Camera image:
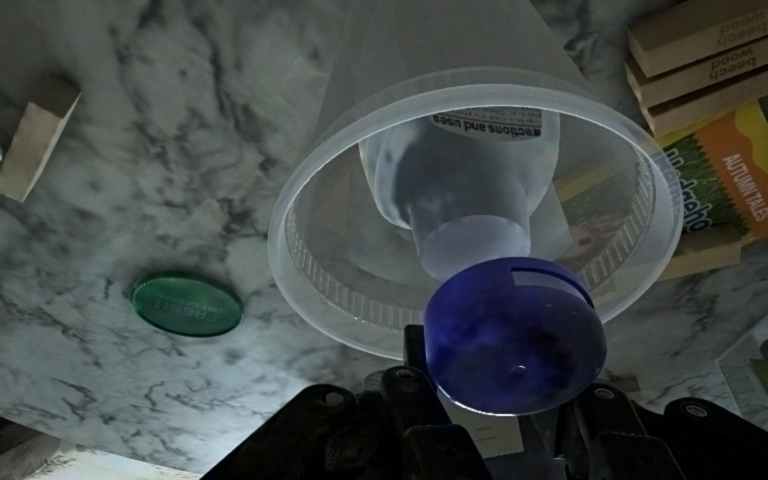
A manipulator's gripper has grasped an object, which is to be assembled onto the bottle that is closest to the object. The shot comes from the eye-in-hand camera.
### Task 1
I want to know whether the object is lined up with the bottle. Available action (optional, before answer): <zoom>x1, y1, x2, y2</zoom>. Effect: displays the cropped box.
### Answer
<zoom>380, 190, 640, 450</zoom>
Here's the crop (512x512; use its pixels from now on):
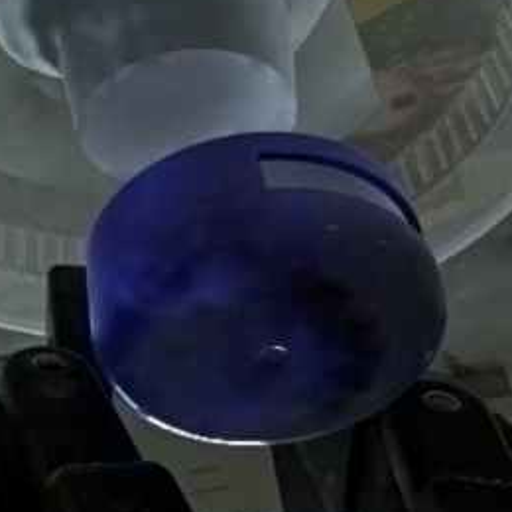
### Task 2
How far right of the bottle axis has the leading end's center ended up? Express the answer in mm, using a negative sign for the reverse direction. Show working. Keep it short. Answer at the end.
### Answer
Leading end at (247, 254), bottle at (185, 125)
Gap along the axis ≈ 22.2 mm
Pushed straight on, it lands at (221, 118)
Its miss has a component of 36.4 px right
Scale that way ≈ 7.31 px/mm
Offset = 36.4 / 7.31 = 5.0 mm
So: +5.0
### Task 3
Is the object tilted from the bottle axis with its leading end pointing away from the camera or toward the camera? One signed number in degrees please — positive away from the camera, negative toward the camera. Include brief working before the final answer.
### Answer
Leading end at (247, 254)
10 mm back along its center line: (263, 317)
If it were straight, that would be at (261, 327)
The difference has a component of 7.6 px toward the camera
At about 4.17 px/mm, that's 7.6 / 4.17 = 1.8 mm
Its rear end leans asin(1.8 / 10) = 10° that way, so its leading end points away from the camera
So: +10
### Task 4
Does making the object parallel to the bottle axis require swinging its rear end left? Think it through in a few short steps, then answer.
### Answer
Leading end at (247, 254)
10 mm back along its center line: (263, 317)
If it were straight, that would be at (261, 327)
The difference has a component of 2.8 px right
At about 8.78 px/mm, that's 2.8 / 8.78 = 0.3 mm
Its rear end leans asin(0.3 / 10) = 2° that way, so its leading end points left
So: yes
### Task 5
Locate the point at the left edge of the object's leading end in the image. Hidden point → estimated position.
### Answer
(88, 280)
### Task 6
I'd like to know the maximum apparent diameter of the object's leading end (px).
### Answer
332 px
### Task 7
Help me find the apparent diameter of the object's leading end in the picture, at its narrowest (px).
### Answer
223 px
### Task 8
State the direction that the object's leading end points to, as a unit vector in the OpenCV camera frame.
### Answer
[0.01, -0.61, 0.79]
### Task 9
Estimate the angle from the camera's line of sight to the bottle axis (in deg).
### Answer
51 degrees
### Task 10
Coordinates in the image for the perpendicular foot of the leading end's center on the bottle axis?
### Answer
(207, 261)
